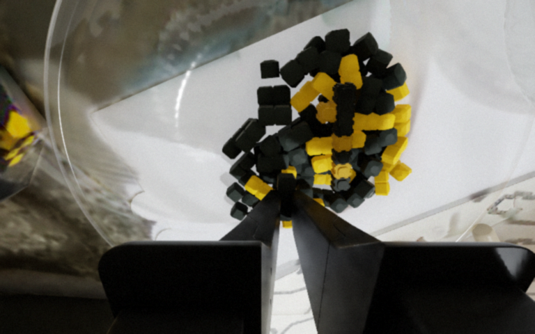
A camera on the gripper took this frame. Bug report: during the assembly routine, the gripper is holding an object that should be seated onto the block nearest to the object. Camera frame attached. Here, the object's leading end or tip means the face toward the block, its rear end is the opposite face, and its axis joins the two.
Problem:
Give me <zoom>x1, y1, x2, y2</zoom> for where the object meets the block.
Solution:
<zoom>250, 140, 350, 240</zoom>
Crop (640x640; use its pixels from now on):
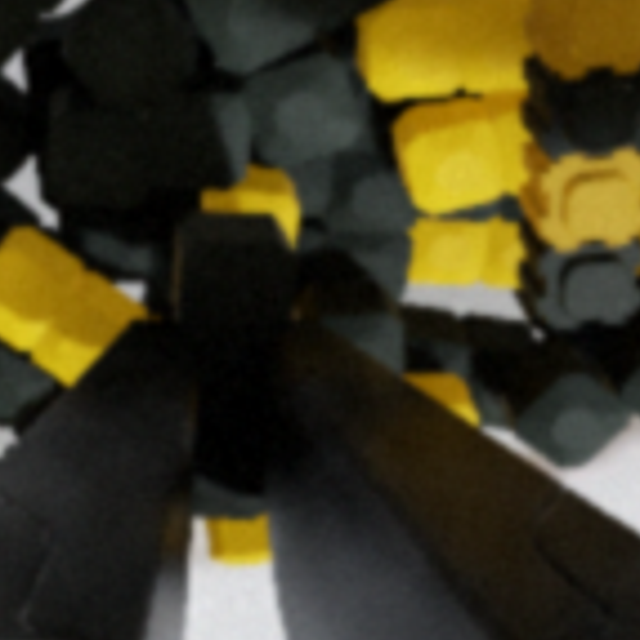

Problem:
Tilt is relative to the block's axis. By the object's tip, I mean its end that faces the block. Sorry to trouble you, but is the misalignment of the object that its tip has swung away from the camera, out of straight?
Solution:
Yes

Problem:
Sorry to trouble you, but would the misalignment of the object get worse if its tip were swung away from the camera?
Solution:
Yes

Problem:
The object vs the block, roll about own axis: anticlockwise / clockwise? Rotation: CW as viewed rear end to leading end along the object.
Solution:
anticlockwise

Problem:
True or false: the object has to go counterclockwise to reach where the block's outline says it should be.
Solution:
False.

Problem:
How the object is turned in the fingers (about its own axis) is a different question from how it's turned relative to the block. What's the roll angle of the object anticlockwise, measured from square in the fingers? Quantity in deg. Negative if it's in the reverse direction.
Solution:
-2
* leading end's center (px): (222,348)
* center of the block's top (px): (245,275)
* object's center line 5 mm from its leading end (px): (227,376)
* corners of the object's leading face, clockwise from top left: (177,209), (288,214), (263,478), (160,473)
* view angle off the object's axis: 26°
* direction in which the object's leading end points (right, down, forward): [-0.01, -0.31, 0.95]
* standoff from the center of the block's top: 7.0 mm
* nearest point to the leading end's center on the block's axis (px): (255,318)
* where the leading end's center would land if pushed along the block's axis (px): (214,303)
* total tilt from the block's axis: 7°
